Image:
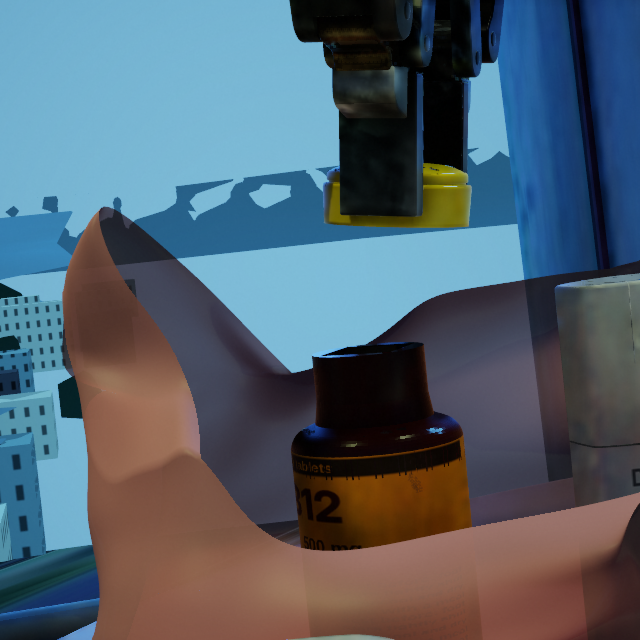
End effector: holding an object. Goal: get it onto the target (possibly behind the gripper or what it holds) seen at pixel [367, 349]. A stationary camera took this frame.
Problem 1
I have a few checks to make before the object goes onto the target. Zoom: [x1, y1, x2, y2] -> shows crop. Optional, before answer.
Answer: [250, 120, 620, 490]
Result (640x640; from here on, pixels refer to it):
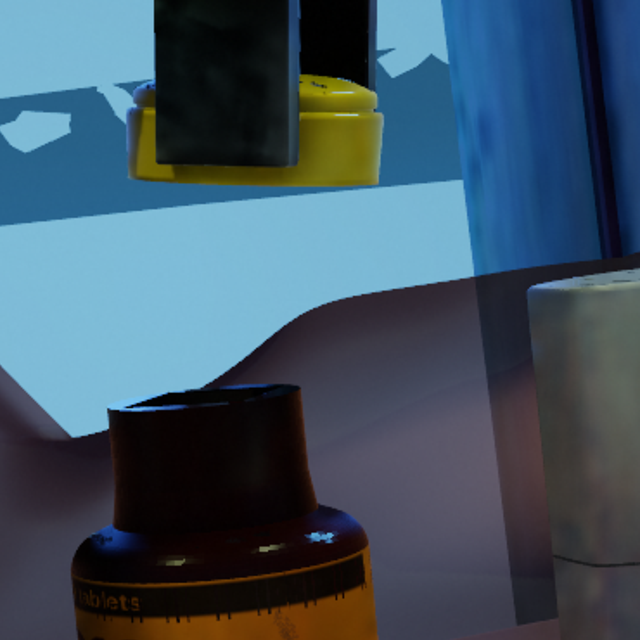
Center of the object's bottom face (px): (252, 180)
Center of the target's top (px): (203, 396)
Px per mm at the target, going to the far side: 0.6
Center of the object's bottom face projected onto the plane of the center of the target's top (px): (273, 392)
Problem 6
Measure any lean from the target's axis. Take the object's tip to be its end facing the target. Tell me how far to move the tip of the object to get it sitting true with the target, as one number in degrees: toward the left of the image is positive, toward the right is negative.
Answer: -7°
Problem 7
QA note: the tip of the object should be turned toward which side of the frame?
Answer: Right
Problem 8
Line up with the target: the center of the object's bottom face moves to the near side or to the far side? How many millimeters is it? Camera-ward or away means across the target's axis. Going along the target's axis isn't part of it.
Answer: Hard to tell from this view: somewhere between 0.0 mm and 12.0 mm to the far side. I'd look again from closer, or from another side.
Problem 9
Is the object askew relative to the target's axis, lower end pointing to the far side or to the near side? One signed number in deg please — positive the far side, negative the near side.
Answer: 2
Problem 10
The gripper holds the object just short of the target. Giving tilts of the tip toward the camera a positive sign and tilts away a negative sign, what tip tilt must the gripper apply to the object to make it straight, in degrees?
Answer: +2°
